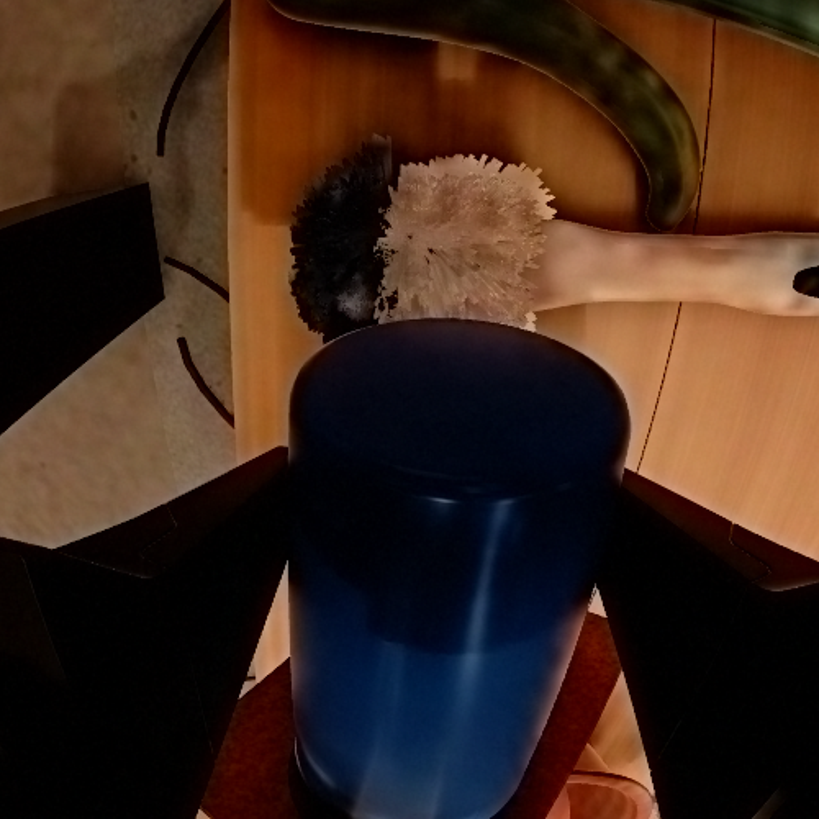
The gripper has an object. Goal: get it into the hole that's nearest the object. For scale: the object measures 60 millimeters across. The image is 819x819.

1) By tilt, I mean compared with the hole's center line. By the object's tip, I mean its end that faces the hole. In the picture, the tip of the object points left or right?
left

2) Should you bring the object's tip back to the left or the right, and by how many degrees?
The right, 2°

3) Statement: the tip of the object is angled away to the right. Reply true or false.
false

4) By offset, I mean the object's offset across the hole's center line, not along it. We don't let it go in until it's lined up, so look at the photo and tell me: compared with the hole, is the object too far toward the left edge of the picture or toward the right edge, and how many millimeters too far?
Toward the right edge, 2.8 mm

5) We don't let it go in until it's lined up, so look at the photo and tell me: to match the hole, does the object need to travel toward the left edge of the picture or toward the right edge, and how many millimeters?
Toward the left edge, 2.8 mm

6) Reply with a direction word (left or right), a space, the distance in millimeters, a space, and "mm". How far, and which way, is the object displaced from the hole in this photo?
right 2.8 mm

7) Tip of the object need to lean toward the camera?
Yes

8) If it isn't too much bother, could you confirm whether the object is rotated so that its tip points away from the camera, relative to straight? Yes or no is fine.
Yes

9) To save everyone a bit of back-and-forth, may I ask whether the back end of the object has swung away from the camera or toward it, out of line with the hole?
Toward
